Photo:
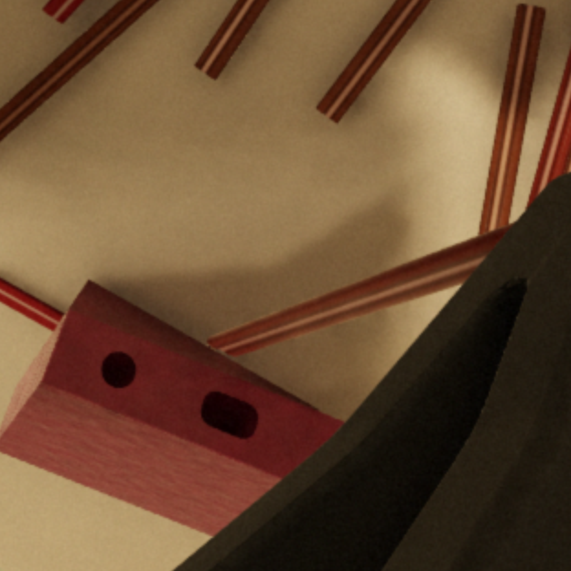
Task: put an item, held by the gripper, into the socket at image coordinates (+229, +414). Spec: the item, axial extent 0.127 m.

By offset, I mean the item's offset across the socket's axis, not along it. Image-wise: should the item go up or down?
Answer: Down

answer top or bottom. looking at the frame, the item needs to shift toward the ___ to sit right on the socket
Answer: bottom

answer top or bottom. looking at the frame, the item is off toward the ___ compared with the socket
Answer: top

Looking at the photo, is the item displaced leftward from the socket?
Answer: Yes

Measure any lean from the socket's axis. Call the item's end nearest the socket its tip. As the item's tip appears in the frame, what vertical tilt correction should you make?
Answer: Tip tilted down

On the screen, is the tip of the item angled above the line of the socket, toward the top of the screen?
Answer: Yes

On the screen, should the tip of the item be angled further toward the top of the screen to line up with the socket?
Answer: No

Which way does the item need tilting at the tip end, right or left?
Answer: Right

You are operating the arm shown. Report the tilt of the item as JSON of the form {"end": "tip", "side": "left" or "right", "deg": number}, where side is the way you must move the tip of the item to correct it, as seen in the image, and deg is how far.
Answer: {"end": "tip", "side": "right", "deg": 2.9}
